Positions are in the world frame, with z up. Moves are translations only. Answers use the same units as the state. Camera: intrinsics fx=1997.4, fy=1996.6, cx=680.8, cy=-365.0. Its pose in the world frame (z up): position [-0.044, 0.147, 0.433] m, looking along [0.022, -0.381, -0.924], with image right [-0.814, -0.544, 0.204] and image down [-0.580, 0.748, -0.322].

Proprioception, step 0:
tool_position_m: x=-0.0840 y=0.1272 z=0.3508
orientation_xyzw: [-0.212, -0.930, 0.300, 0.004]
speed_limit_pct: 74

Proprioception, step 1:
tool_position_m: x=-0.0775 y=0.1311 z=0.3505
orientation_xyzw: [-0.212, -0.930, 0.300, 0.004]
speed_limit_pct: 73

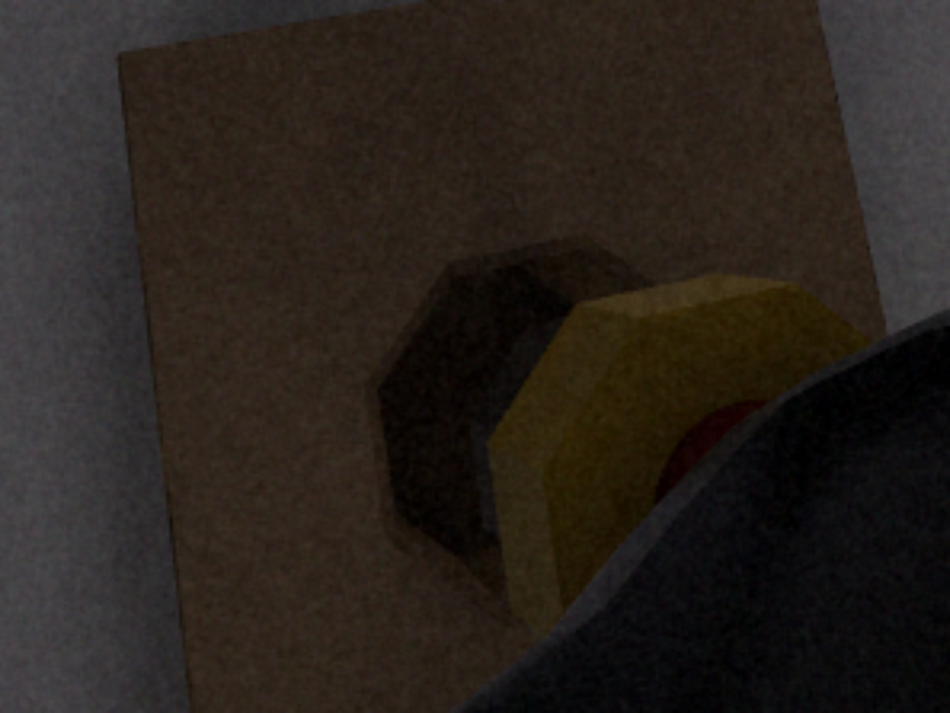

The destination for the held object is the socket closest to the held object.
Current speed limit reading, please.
73%
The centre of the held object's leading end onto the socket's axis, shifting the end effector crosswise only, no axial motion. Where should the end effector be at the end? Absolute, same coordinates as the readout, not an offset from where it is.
x=-0.0777 y=0.1308 z=0.3505
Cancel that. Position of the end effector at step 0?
x=-0.0840 y=0.1272 z=0.3508
